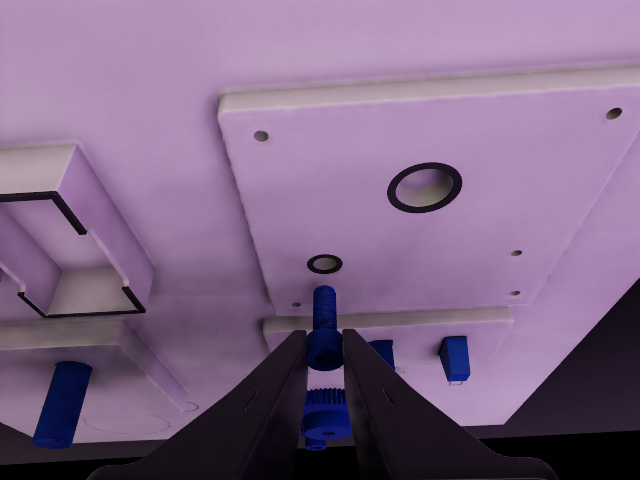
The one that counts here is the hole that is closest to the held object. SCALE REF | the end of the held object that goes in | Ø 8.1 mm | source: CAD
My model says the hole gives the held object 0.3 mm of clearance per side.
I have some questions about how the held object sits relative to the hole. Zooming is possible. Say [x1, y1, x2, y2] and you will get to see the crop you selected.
[280, 220, 450, 390]
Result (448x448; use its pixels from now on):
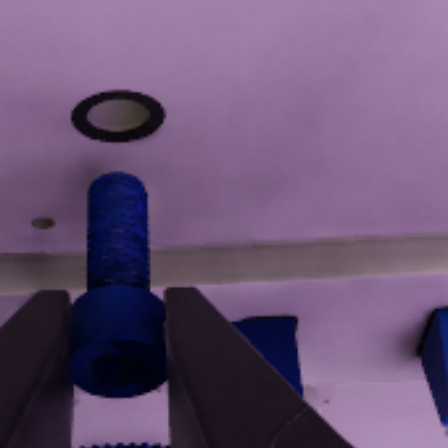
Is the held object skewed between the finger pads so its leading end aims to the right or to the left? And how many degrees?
0 degrees
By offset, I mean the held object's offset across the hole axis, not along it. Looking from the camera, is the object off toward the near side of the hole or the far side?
Far side
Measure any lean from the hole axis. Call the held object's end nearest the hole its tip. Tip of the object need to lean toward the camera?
Yes
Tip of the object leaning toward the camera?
No
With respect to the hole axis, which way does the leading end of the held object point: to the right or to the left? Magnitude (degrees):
1 degree right
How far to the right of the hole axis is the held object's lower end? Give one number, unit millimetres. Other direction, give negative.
-0.5
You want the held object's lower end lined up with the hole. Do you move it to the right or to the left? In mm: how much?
0.5 mm right
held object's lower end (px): [117, 192]
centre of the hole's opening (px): [118, 117]
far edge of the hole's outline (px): [118, 134]
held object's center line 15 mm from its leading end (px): [118, 280]
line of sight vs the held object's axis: 48 degrees
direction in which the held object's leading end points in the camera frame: [0.00, -0.66, 0.75]
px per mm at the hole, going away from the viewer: 4.0
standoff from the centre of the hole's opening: 9.9 mm
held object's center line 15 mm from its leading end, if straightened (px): [121, 293]
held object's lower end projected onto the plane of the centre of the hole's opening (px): [115, 131]
